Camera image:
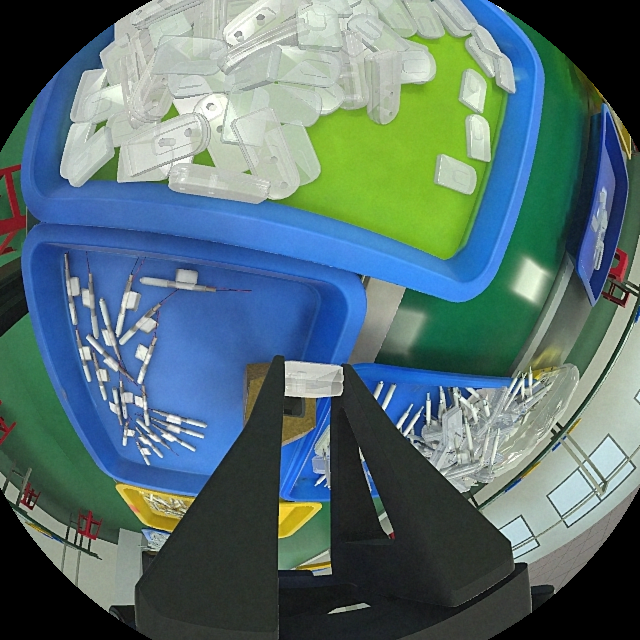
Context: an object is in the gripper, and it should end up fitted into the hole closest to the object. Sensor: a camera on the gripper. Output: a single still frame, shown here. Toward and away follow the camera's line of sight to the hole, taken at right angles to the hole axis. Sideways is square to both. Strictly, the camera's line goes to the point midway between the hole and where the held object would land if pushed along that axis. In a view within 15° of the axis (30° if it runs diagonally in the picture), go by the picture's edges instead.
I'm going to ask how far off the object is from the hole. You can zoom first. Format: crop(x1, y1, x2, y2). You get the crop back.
crop(190, 270, 390, 470)
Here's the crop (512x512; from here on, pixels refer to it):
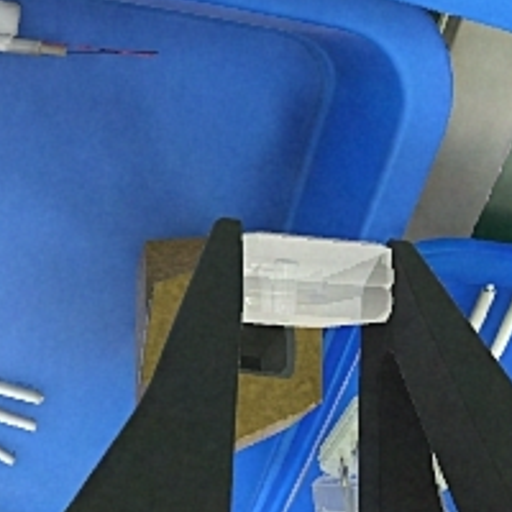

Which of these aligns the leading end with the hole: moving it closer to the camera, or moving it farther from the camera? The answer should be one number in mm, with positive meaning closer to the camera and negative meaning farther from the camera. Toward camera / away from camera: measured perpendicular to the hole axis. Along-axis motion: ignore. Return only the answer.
2.7

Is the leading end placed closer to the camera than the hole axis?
no

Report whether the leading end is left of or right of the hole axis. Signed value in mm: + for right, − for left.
0.6

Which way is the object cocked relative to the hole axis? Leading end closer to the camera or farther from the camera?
farther

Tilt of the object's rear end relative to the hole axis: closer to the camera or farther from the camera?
closer

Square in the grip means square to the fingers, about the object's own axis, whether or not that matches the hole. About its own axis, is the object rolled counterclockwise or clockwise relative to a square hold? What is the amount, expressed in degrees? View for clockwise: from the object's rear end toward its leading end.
counterclockwise, 1°
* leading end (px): (266, 298)
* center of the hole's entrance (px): (236, 342)
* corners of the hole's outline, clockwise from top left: (187, 310), (287, 324), (286, 373), (182, 361)
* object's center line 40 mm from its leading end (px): (305, 281)
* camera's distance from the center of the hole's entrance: 14.7 cm
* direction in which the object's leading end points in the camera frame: [-0.24, 0.32, 0.92]
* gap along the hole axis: 22.1 mm
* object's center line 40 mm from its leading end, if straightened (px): (328, 194)
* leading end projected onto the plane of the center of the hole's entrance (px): (244, 335)
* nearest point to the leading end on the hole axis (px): (257, 307)
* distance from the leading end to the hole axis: 2.7 mm
